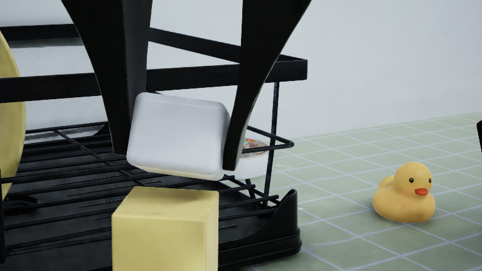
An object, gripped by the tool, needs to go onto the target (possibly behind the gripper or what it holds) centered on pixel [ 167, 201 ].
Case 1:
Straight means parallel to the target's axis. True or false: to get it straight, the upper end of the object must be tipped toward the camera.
True
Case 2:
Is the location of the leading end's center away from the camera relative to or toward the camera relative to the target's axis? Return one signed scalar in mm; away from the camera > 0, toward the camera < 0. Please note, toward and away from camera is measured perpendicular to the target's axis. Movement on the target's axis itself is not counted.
5.1
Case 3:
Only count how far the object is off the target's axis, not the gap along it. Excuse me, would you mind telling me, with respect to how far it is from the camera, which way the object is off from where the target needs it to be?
Too far from the camera
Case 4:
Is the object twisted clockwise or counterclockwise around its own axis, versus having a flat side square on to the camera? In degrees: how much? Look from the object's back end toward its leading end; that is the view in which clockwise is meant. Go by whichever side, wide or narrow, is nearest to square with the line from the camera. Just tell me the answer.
9.2° clockwise
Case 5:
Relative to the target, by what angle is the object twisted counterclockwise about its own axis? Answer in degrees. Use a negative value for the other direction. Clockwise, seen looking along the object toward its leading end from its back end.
0.6
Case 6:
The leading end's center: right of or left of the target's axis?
Right
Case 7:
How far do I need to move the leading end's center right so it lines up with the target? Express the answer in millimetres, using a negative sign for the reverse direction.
-3.3
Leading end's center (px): (176, 173)
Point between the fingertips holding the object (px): (180, 152)
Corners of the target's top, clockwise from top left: (133, 185), (219, 189), (206, 219), (110, 214)
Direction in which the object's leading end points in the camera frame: [-0.13, 0.98, -0.12]
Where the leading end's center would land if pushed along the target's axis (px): (176, 196)
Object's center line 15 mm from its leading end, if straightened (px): (176, 134)
